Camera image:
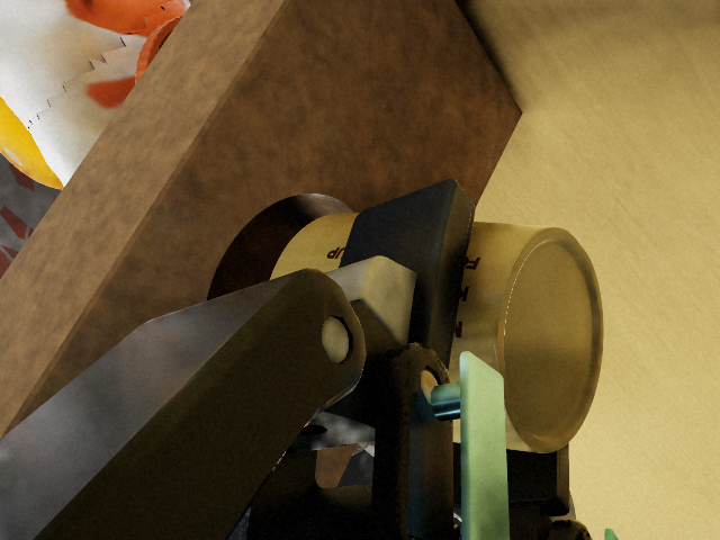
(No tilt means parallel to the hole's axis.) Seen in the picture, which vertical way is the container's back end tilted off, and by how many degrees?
Up, 9.6°
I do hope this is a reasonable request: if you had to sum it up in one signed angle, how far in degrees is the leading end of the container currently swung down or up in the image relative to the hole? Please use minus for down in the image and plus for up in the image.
-9.6°
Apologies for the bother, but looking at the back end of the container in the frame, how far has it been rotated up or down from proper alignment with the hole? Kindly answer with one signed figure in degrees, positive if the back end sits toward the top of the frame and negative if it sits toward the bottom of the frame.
+9.6°
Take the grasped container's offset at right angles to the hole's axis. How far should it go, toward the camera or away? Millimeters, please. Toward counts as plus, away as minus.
+5.9 mm
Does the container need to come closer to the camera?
Yes.
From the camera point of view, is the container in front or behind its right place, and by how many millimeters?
Behind, 5.9 mm
